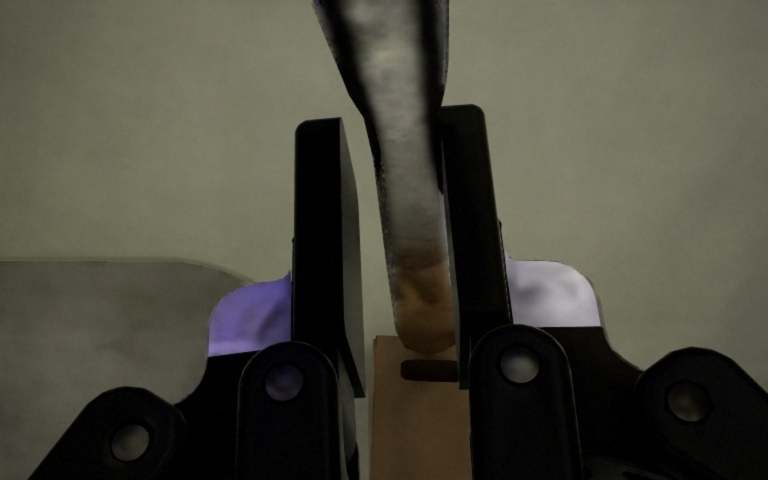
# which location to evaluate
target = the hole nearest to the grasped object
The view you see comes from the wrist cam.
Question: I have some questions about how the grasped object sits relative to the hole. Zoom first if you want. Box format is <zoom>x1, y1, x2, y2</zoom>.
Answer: <zoom>340, 140, 640, 440</zoom>
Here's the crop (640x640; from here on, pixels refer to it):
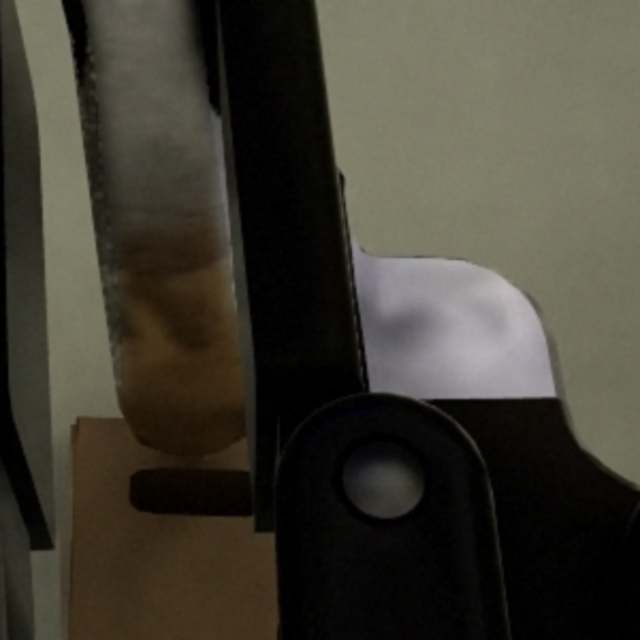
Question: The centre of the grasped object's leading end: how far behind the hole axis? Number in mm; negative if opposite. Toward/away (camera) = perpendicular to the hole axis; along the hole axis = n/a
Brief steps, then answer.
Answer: Leading end at (196, 444), hole at (202, 492)
Gap along the axis ≈ 3.5 mm
Pushed straight in, it lands at (194, 459)
Its miss has a component of 31.7 px away from the viewer
Scale that way ≈ 7.3 px/mm
Offset = 31.7 / 7.3 = 4.3 mm
=> 4.3
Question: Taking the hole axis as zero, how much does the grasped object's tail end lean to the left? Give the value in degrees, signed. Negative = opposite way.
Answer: 4
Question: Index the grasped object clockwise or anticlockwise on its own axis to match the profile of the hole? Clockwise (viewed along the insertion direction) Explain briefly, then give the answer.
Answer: Across its leading end, its midline runs from (162, 447) to (229, 440)
Matched to the hole, that would run from (162, 444) to (229, 443)
So it's rolled about 5° anticlockwise
=> Clockwise
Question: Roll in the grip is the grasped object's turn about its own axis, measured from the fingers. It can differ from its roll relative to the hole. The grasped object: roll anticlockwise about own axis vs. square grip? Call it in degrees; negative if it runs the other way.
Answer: 2
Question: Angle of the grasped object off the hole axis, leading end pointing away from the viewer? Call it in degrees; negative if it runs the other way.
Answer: 14
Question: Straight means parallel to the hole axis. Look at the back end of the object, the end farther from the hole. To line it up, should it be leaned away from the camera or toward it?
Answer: Away
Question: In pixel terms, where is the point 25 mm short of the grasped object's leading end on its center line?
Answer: (186, 371)
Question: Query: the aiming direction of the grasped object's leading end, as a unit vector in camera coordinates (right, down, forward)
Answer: [0.09, 0.42, 0.91]
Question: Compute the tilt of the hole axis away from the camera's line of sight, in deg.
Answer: 30
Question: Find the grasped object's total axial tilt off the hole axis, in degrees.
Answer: 14
